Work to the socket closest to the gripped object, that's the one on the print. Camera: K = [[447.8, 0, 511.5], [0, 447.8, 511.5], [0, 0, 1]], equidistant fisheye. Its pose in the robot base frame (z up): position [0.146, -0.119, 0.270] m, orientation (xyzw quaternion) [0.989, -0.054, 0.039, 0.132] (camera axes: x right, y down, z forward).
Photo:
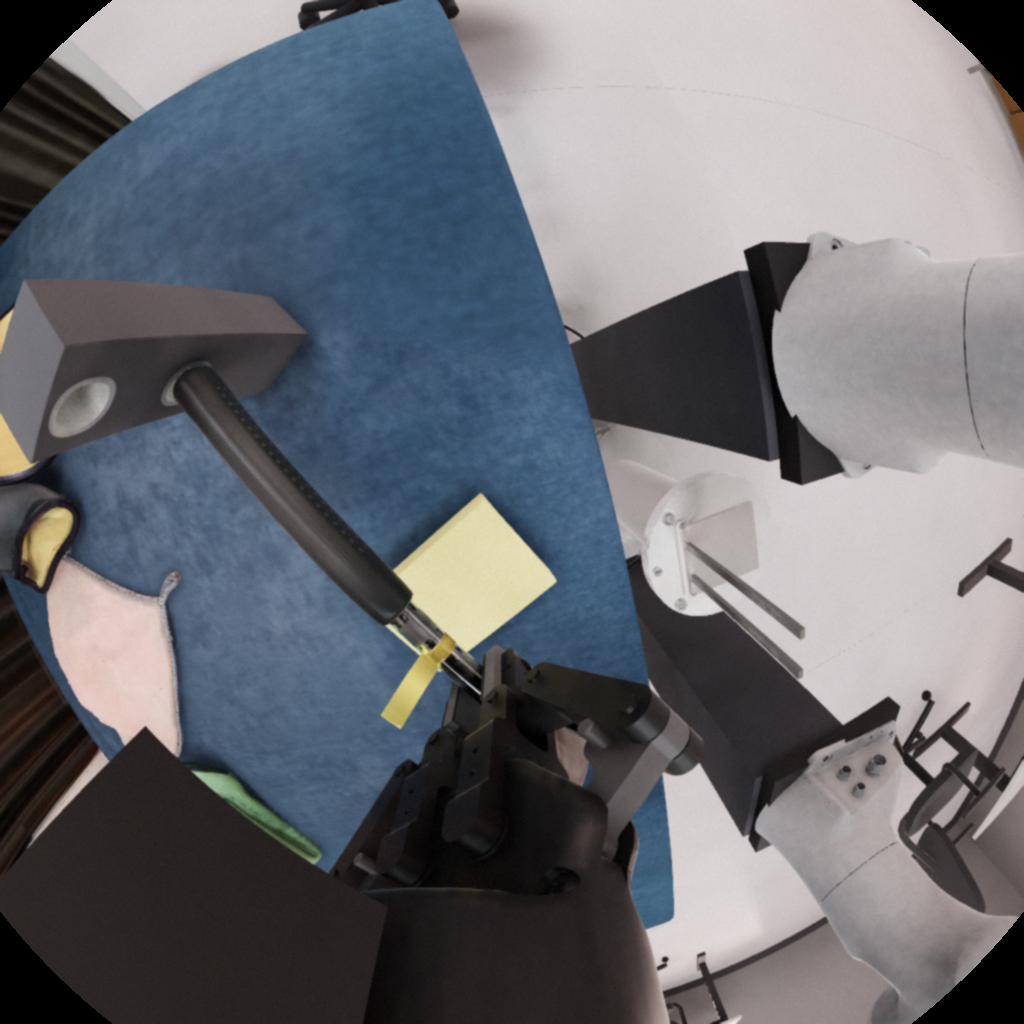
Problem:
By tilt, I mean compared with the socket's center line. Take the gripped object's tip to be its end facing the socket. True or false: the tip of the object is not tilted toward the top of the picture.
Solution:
False
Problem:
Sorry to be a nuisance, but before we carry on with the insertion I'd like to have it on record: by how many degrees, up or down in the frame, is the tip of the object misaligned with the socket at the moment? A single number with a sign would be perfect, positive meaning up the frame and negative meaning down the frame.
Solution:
+4°
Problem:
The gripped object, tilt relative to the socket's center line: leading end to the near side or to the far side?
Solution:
Far side
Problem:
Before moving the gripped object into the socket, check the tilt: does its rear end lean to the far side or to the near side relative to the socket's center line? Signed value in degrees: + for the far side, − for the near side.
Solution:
-5
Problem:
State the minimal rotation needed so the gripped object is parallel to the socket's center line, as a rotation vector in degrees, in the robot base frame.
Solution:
[5, 4, 1]
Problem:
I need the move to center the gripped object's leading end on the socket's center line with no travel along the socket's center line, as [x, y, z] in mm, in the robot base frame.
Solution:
[-4.9, -3.9, -6.9]
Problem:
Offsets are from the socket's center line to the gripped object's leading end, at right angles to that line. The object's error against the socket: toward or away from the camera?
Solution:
Toward
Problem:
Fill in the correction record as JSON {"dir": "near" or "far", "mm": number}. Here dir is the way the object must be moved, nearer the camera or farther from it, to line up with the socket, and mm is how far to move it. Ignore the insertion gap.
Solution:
{"dir": "far", "mm": 8.9}
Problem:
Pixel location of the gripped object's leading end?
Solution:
[192, 380]
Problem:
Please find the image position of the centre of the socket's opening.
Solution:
[186, 383]
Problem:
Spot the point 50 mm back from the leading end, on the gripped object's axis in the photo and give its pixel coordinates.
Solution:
[259, 463]
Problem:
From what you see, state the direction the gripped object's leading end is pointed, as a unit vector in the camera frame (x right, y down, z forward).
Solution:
[-0.68, -0.71, -0.15]
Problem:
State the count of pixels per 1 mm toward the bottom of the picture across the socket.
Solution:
2.3
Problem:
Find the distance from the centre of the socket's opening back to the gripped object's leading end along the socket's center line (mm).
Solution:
5.4 mm
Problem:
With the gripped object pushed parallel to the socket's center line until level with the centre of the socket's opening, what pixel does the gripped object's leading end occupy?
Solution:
[185, 372]
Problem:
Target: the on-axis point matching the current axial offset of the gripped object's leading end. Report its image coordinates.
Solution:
[193, 391]
